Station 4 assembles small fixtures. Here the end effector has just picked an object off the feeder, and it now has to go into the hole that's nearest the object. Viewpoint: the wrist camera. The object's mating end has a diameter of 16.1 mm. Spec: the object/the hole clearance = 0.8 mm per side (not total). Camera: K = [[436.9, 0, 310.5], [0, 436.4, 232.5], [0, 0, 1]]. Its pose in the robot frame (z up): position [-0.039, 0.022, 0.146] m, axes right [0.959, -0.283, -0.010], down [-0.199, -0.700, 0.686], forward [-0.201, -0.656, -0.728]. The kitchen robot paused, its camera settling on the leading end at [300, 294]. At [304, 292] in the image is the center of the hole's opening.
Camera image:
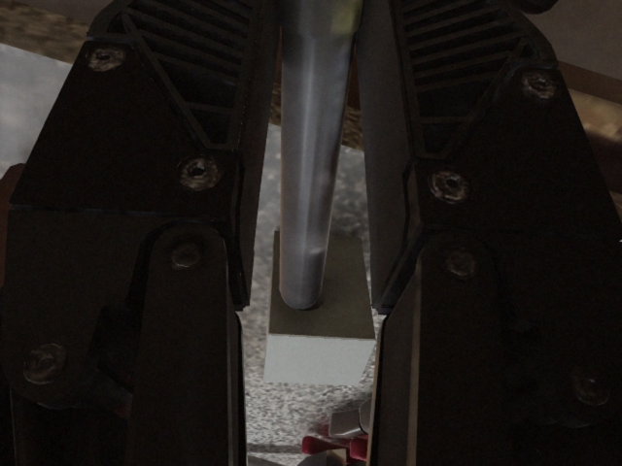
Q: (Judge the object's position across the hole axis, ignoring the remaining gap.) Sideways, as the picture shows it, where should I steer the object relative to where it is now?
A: Further right

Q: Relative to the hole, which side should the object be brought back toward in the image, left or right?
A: Right

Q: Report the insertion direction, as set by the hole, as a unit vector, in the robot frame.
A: [-0.40, -0.92, 0.00]

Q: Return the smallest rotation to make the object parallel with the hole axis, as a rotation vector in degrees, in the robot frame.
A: [-1, 0, -4]

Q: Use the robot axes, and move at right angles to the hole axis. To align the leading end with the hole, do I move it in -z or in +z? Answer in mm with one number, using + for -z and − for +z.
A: 6.4

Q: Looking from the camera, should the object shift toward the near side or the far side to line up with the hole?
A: Far side

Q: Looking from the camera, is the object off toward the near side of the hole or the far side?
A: Near side

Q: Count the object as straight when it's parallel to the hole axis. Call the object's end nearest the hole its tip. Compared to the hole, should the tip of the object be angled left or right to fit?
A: Left.

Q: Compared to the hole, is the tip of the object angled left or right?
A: Right.

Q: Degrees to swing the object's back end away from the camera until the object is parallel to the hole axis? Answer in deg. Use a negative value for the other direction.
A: 1

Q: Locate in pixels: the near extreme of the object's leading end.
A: [297, 310]

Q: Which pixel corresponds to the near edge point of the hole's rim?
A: [301, 310]

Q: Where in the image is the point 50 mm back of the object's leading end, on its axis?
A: [307, 192]

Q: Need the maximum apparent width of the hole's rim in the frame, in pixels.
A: 45 px

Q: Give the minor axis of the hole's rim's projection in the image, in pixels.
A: 35 px

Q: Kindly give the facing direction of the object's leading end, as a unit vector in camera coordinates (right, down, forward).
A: [-0.06, 0.71, 0.70]

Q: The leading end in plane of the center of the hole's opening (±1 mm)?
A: no

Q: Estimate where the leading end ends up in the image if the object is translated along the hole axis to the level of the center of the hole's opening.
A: [298, 304]
